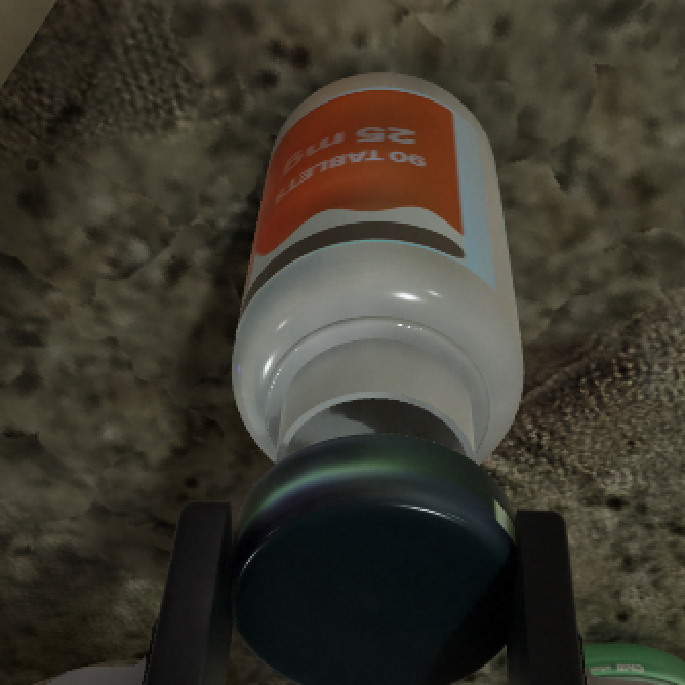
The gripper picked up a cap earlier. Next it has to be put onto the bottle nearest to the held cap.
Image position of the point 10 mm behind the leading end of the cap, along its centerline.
(376, 591)
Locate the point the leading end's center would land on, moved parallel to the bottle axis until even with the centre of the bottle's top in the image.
(378, 454)
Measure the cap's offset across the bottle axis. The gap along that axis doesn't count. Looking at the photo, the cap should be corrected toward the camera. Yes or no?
No
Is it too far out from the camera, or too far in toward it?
Too far in toward the camera, 3.6 mm.
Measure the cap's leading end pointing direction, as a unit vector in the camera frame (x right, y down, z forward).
[-0.01, -0.64, 0.76]
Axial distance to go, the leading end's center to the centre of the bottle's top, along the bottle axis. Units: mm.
19.4 mm
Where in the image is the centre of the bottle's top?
(375, 472)
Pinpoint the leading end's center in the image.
(376, 540)
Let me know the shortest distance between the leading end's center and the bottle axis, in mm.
3.7 mm
